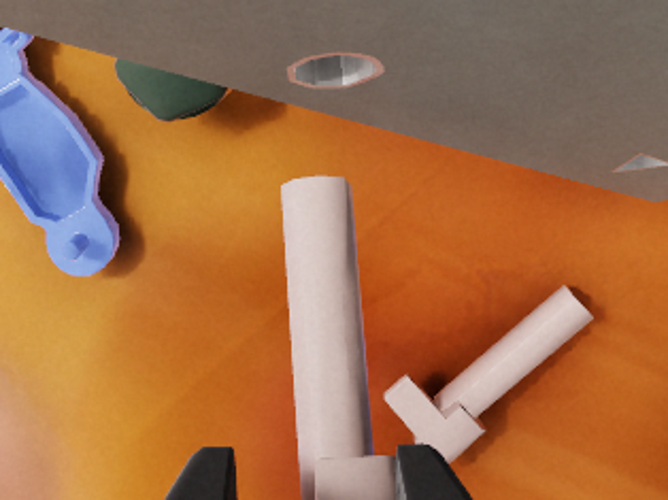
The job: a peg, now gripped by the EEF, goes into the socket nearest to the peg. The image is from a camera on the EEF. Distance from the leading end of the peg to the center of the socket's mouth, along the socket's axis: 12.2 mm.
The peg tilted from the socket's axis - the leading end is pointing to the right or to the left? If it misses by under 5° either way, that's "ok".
ok
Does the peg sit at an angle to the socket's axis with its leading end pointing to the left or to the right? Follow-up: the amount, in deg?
Left, 1°
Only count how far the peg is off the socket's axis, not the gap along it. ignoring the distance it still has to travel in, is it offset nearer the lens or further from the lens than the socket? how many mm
nearer the lens, 4 mm
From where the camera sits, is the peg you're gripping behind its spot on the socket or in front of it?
In front
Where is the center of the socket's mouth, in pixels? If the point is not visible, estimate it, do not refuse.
x=334, y=71
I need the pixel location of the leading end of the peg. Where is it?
x=315, y=185
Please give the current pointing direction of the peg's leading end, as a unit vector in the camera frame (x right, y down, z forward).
[-0.06, -0.92, 0.39]
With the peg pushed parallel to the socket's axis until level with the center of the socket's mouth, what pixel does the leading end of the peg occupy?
x=308, y=59
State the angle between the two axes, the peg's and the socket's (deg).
1°
